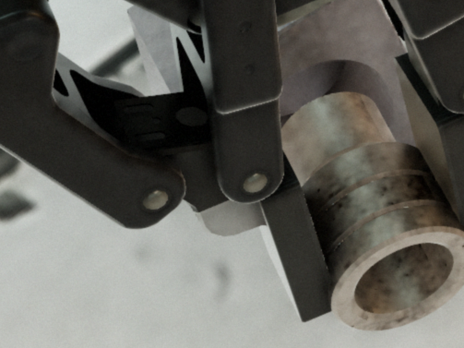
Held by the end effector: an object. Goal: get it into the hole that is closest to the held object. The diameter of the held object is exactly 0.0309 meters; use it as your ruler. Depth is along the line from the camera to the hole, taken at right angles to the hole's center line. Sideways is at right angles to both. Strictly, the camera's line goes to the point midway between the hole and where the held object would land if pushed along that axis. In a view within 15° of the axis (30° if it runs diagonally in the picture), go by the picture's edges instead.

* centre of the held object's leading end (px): [326, 129]
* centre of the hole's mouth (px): [323, 123]
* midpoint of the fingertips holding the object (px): [382, 244]
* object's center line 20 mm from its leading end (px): [362, 198]
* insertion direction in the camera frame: [-0.33, -0.61, 0.72]
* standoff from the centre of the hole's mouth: 2.6 mm
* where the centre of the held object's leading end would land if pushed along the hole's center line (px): [322, 122]
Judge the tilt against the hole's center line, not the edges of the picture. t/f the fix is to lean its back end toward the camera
true
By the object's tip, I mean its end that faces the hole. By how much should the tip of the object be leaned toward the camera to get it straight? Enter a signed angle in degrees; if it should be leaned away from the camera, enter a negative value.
-10.4°
